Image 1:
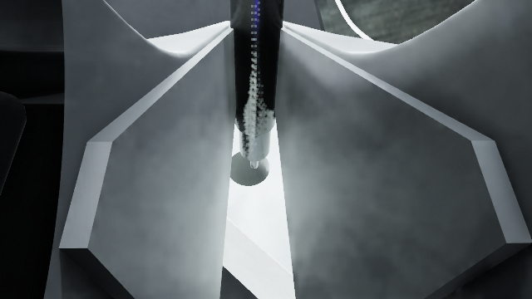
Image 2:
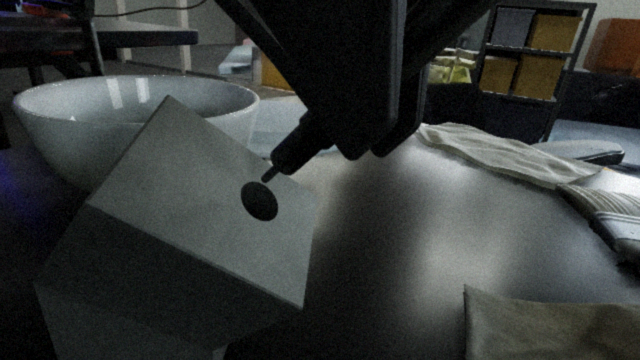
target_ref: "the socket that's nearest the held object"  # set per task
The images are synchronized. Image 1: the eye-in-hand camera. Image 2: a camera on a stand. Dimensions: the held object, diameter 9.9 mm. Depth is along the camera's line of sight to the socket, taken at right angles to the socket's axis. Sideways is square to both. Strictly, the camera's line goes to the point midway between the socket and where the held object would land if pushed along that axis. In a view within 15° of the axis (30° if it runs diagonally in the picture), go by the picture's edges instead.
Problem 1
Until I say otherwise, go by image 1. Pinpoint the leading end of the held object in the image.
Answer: (254, 166)

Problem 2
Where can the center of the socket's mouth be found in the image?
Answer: (248, 167)

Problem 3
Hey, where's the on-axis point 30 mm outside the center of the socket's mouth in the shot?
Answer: (246, 101)

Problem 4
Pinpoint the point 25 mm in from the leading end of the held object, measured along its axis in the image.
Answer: (255, 112)

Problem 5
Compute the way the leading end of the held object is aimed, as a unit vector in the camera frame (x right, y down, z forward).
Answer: [-0.03, 0.54, 0.84]

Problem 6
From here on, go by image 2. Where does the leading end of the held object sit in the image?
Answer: (262, 180)

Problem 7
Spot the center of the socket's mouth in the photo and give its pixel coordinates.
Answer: (260, 201)

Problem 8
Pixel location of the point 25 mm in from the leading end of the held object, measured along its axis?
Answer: (323, 124)

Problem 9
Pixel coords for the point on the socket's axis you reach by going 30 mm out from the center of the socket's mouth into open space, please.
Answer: (334, 141)

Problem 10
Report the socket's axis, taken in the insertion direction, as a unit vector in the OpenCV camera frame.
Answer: [-0.66, 0.49, 0.56]

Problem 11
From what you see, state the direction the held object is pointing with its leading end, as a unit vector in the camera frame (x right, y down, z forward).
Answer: [-0.64, 0.52, 0.57]

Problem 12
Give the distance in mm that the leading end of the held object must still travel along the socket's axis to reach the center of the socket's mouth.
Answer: 5.9 mm

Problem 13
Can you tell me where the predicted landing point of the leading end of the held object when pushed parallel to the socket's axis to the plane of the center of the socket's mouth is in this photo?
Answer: (250, 191)

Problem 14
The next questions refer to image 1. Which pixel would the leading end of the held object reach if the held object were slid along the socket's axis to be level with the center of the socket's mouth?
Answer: (254, 177)

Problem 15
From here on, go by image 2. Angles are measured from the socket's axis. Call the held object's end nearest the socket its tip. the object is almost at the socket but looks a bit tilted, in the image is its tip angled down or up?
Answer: its tip is angled down.

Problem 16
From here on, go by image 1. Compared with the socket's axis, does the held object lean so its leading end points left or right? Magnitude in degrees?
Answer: 1 degree left

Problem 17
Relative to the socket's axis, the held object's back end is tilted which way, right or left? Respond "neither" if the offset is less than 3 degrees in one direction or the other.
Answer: neither
